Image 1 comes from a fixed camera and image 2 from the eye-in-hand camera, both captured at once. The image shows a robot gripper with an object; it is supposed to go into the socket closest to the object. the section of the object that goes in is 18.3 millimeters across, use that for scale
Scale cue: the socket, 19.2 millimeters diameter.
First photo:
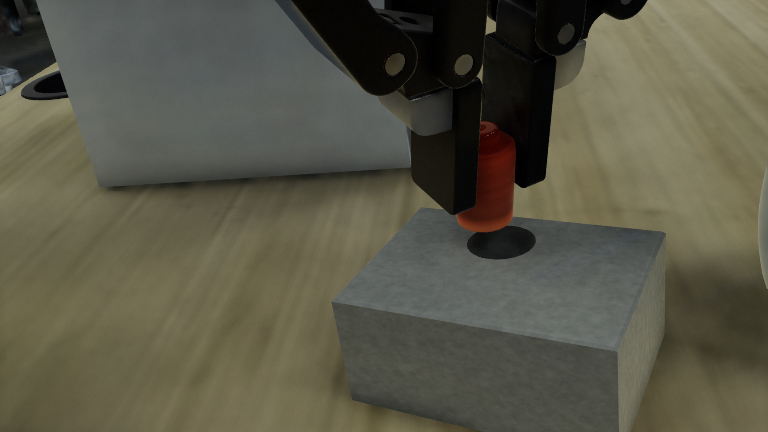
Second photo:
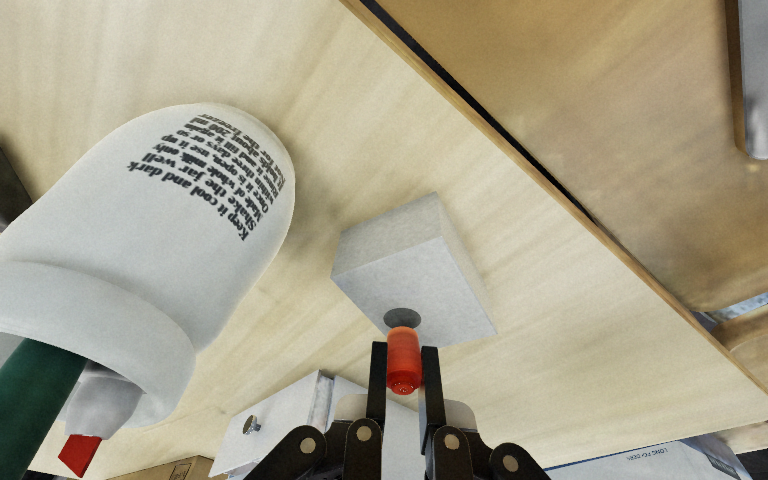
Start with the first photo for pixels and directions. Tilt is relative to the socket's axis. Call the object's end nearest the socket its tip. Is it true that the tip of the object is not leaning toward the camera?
Yes
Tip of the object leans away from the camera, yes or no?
Yes
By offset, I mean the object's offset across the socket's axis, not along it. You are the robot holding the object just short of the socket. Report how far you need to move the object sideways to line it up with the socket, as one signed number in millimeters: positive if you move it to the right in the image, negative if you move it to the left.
+3.8 mm
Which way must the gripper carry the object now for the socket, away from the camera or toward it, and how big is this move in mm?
Toward the camera, 4.5 mm.
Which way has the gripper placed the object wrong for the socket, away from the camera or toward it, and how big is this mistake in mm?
Away from the camera, 4.5 mm.
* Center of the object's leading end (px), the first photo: [484, 218]
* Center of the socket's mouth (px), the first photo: [501, 241]
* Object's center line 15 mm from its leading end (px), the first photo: [481, 171]
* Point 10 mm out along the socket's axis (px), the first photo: [498, 210]
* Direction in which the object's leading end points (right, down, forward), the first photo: [0.12, 0.85, 0.50]
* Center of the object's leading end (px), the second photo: [402, 335]
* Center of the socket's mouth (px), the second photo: [402, 319]
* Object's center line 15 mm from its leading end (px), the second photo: [402, 362]
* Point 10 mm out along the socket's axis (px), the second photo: [402, 336]
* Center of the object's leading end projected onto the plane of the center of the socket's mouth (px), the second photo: [402, 326]
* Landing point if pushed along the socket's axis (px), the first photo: [486, 235]
